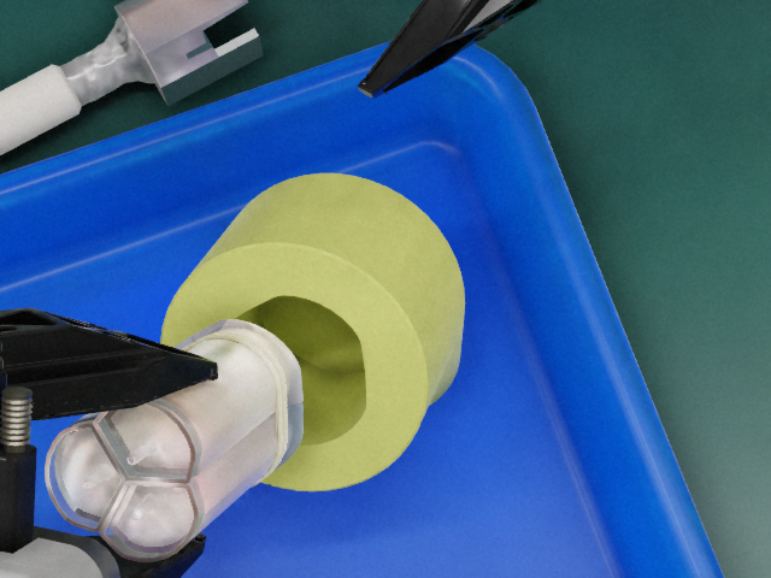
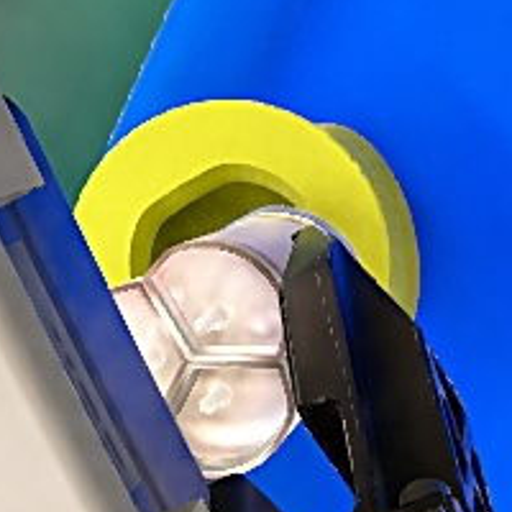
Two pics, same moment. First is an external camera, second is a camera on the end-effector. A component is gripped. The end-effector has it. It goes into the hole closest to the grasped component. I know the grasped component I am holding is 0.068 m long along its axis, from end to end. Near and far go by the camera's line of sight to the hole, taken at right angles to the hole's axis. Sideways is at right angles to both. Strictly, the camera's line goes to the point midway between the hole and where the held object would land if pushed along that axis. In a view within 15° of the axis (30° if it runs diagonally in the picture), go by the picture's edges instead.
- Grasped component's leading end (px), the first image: [231, 399]
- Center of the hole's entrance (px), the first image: [291, 371]
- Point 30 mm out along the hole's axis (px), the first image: [253, 432]
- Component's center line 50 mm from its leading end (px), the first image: [151, 460]
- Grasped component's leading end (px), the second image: [272, 305]
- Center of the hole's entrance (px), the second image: [227, 260]
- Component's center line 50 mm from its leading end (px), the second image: [211, 346]
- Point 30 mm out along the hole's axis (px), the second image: [218, 254]
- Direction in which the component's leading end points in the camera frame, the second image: [0.16, -0.15, 0.98]
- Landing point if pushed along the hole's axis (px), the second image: [273, 305]
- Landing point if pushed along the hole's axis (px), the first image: [242, 382]
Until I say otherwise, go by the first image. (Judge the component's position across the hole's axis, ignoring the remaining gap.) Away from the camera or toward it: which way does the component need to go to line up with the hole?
toward
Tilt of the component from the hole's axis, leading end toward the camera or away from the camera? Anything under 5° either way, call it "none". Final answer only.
Away
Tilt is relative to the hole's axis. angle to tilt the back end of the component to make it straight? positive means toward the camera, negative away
-10°
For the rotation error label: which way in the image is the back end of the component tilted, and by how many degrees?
Left, 8°
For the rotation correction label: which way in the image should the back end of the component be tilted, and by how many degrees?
Right, 8°
